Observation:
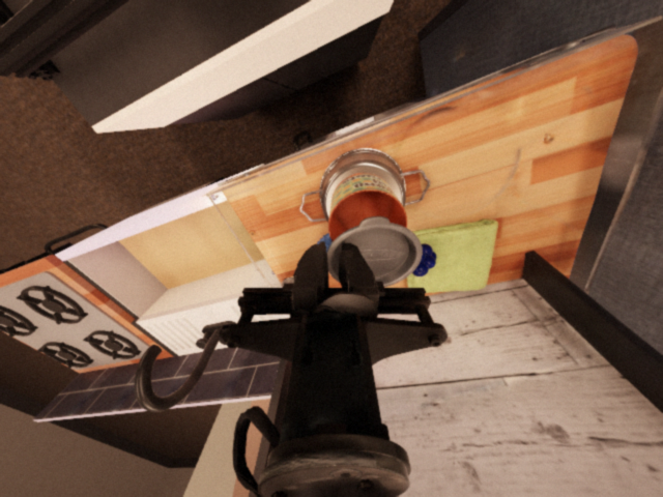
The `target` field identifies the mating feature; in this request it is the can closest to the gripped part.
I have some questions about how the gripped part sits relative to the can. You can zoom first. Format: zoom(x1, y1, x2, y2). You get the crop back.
zoom(260, 150, 440, 330)
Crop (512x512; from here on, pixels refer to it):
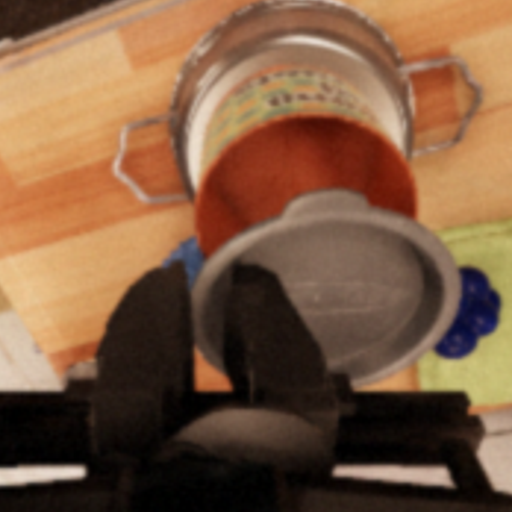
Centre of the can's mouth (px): (304, 220)
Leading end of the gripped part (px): (317, 297)
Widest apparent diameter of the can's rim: 218 px
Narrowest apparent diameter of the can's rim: 187 px
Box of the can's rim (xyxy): [197, 115, 412, 307]
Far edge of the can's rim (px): (319, 306)
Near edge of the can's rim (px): (286, 117)
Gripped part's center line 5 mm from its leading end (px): (320, 312)
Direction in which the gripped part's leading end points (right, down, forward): [-0.01, -0.69, 0.72]
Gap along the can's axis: 28.3 mm
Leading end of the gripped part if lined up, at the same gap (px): (313, 274)
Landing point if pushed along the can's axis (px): (307, 241)
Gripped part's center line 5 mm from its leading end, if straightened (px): (319, 309)
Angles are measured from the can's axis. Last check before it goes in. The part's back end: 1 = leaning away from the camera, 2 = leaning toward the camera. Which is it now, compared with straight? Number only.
1
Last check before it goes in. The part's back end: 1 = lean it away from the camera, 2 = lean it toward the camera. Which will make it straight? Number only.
2
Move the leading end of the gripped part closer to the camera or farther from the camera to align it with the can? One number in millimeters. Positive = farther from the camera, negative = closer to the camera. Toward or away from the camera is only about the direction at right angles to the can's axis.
-6.9
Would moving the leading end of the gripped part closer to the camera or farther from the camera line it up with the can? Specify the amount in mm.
6.9 mm closer
